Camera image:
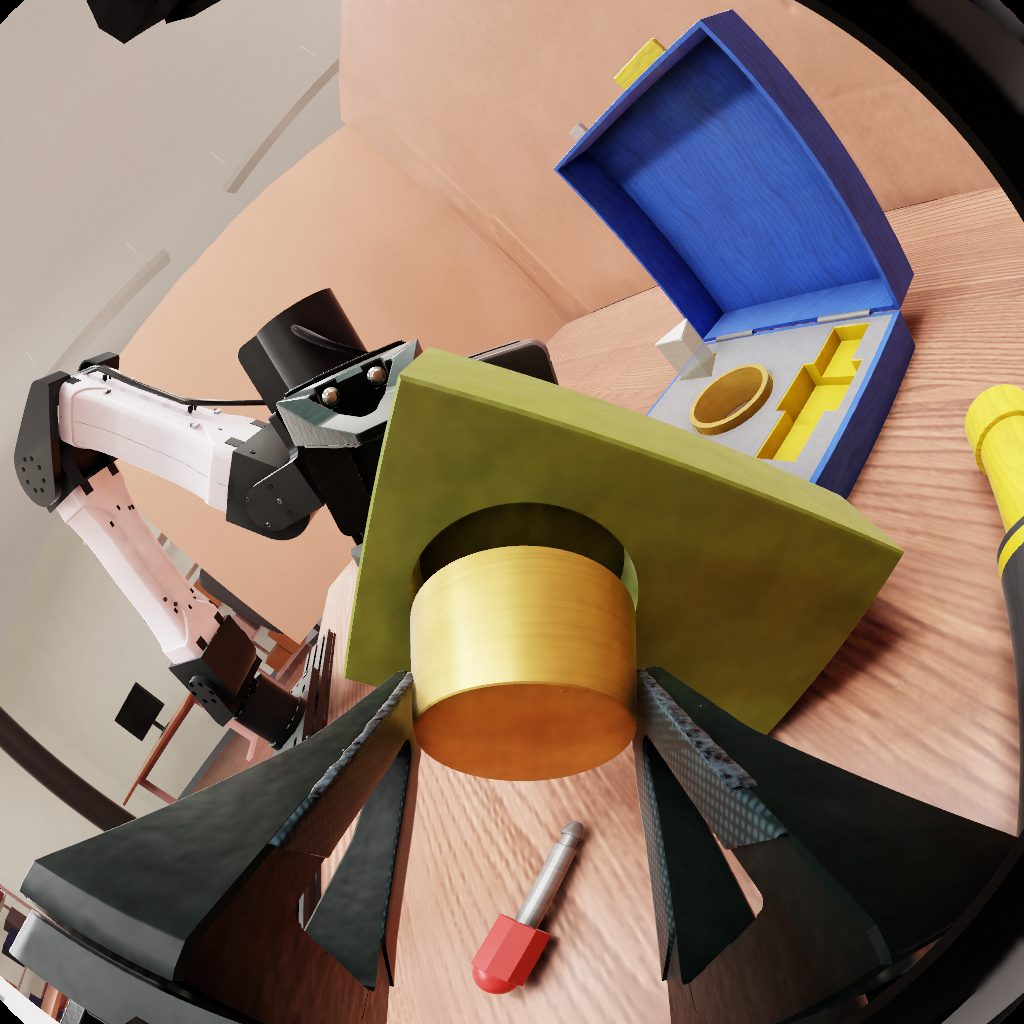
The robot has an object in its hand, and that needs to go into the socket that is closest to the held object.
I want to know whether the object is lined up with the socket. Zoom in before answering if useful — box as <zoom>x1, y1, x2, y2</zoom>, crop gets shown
<zoom>330, 380, 740, 790</zoom>
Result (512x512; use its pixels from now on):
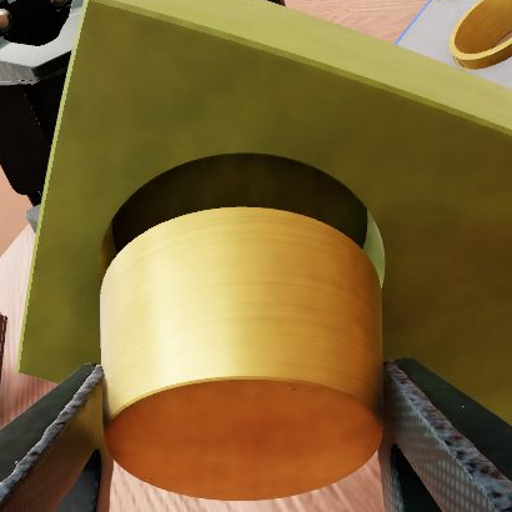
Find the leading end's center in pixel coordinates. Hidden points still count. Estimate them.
[241, 311]
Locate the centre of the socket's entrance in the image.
[242, 282]
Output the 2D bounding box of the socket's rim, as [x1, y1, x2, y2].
[99, 152, 383, 380]
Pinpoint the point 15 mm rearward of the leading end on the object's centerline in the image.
[242, 381]
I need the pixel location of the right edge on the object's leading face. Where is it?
[379, 305]
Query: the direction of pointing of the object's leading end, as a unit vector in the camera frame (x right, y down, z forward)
[0.00, -0.60, 0.80]
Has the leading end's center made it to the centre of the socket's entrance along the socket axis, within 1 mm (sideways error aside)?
no
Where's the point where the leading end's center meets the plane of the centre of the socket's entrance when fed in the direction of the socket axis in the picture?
[240, 282]
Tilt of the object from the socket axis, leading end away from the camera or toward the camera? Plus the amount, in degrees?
9° toward
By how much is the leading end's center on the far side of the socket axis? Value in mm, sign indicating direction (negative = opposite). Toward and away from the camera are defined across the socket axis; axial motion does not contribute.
-0.2
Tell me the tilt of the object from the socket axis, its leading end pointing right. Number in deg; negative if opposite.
+1
